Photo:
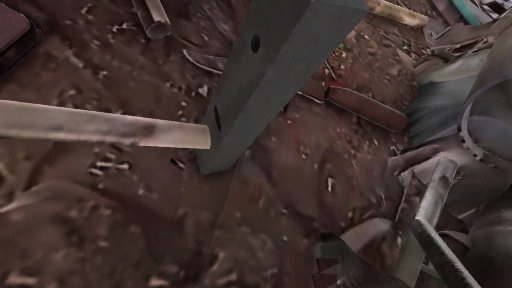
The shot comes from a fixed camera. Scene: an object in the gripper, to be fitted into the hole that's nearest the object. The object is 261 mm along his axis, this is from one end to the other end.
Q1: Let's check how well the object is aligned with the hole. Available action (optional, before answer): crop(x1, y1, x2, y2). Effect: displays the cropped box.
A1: crop(110, 60, 250, 200)
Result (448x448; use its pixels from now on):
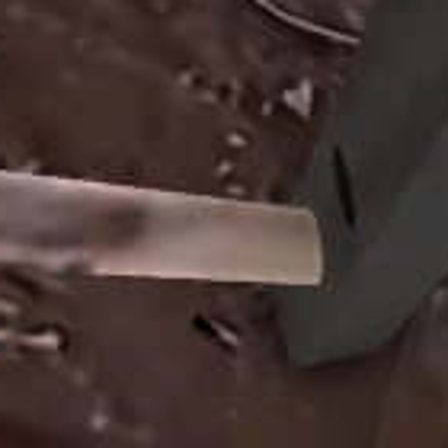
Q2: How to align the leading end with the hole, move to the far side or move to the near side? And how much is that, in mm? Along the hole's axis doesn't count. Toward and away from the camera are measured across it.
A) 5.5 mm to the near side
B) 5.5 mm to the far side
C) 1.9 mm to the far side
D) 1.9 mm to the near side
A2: B
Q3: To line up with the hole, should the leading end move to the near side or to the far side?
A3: far side
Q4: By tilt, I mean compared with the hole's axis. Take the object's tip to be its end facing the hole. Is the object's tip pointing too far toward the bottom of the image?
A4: Yes
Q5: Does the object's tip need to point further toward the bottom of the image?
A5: No
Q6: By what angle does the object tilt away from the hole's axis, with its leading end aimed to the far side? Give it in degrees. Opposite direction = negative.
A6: 13.8
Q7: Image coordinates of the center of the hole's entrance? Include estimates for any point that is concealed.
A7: (343, 187)
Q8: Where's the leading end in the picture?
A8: (314, 246)
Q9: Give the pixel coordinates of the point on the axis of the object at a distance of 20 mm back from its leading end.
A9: (204, 236)
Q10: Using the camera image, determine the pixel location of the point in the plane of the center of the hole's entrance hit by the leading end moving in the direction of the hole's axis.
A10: (361, 240)
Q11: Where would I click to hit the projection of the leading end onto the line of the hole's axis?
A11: (298, 192)
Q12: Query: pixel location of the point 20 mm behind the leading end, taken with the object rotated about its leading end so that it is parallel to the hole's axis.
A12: (196, 262)
